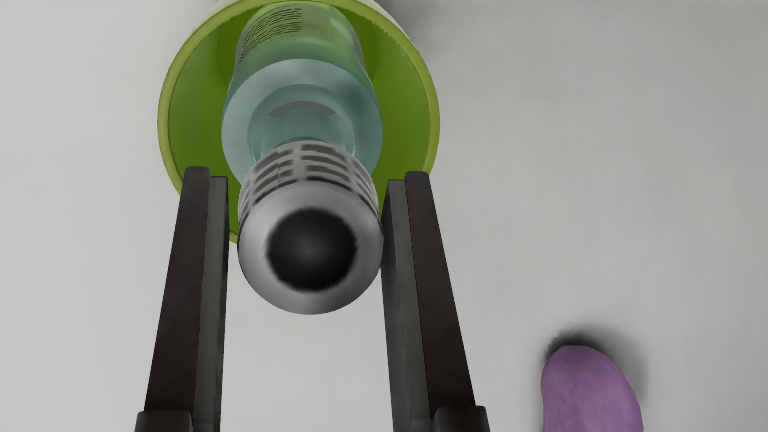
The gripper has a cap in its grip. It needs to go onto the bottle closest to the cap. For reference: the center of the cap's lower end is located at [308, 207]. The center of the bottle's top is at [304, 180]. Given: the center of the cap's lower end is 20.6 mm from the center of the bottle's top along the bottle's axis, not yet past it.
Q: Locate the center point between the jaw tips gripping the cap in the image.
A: [306, 205]
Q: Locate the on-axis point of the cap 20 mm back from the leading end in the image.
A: [311, 243]
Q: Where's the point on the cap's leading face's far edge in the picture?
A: [312, 272]
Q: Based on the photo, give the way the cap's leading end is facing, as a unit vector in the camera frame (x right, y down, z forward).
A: [-0.10, -0.32, 0.94]
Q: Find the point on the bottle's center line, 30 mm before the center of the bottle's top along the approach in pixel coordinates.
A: [308, 236]
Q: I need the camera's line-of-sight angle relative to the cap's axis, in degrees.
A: 19°
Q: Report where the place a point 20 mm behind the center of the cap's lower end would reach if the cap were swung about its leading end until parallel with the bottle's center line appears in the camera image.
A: [311, 251]
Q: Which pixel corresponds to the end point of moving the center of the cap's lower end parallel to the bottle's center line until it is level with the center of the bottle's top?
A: [306, 171]
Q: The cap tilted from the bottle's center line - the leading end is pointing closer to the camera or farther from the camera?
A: farther
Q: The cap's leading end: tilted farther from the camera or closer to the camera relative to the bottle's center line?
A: farther
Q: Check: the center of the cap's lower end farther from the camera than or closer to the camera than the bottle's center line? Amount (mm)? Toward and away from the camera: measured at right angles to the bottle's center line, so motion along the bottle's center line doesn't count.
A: closer, 2 mm
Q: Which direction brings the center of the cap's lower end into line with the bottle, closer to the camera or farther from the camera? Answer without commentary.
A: farther
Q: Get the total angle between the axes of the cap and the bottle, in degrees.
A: 4°
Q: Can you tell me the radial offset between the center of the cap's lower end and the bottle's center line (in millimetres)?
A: 2 mm
